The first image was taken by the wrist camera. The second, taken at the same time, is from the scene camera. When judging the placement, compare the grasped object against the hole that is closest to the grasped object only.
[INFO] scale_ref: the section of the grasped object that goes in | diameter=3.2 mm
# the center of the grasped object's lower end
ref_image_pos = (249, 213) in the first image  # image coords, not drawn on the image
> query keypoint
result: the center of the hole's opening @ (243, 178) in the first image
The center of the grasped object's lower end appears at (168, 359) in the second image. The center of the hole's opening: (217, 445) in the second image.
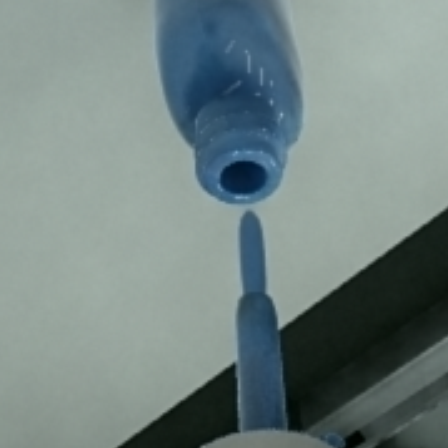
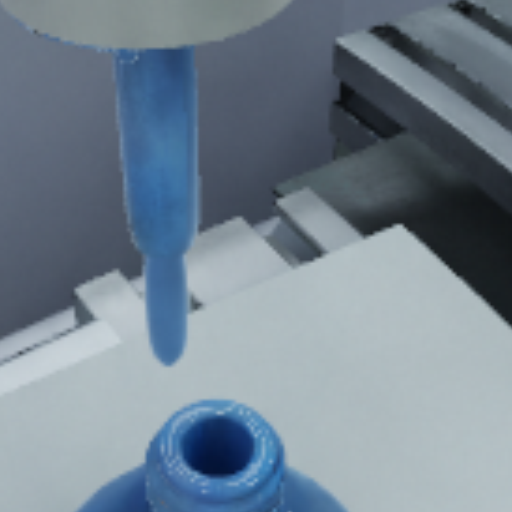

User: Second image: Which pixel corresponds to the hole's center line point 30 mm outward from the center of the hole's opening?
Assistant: (223, 168)
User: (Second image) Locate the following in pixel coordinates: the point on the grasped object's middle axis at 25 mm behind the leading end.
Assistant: (157, 102)
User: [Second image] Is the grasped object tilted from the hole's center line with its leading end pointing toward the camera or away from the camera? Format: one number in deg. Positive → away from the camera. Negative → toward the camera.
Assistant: 2
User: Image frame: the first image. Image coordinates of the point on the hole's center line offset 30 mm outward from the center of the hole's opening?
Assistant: (265, 372)
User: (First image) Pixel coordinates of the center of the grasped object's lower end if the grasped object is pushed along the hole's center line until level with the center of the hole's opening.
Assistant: (242, 155)
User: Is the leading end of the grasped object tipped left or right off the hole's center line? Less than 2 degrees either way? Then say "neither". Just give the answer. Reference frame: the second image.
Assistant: neither
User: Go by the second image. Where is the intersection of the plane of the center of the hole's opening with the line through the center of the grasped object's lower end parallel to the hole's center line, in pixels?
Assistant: (170, 435)
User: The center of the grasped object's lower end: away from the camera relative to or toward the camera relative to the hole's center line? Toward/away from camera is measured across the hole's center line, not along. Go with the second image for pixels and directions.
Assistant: away
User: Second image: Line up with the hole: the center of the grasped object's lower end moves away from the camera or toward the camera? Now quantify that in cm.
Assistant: toward, 0.10 cm
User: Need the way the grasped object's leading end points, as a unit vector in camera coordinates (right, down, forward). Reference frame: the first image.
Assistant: [0.01, -0.60, 0.80]
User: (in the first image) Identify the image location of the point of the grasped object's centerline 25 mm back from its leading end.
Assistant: (261, 393)
